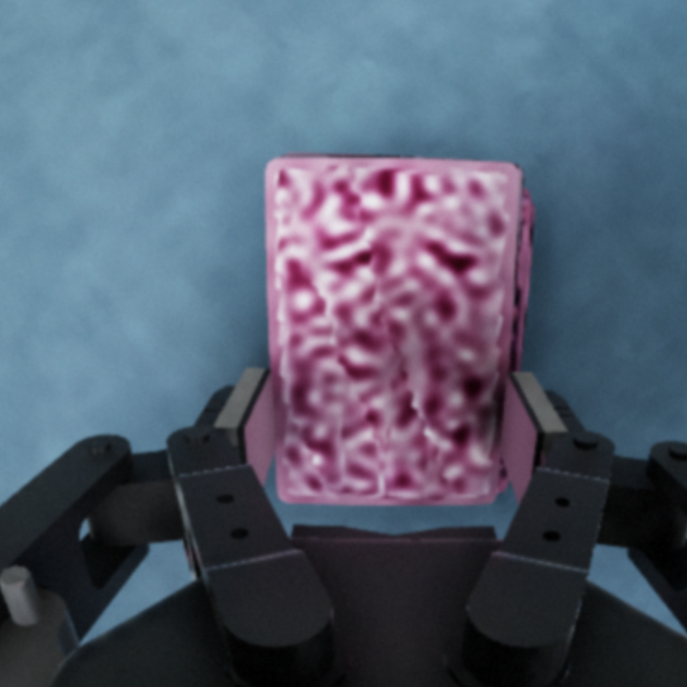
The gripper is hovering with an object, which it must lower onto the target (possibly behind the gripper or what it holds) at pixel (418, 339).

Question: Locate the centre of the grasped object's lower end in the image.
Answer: (393, 337)
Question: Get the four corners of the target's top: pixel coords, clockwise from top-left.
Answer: (321, 172), (532, 187), (507, 494), (307, 484)
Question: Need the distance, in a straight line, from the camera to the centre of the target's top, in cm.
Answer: 17.3 cm
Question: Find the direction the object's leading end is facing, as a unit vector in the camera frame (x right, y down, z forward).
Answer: [-0.02, -0.24, 0.97]
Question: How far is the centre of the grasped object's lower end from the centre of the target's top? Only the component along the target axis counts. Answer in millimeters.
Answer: Can't tell exactly from nearly end-on: about 3 to 21 mm. A look from the side would settle it.
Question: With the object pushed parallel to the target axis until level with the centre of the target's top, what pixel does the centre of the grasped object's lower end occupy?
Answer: (393, 329)
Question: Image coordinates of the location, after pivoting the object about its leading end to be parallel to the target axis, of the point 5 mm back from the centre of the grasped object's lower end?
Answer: (393, 340)
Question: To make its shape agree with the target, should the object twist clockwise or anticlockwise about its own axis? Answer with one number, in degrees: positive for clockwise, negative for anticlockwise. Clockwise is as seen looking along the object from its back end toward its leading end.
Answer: +1
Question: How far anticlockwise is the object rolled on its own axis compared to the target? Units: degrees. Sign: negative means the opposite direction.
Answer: +1
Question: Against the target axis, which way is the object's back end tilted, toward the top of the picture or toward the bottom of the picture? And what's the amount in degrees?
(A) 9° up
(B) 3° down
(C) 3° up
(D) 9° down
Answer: D
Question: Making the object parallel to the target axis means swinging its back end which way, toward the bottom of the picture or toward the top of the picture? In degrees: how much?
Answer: 9° up
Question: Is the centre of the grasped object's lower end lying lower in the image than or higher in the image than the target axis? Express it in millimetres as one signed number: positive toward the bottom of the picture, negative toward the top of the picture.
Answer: -3
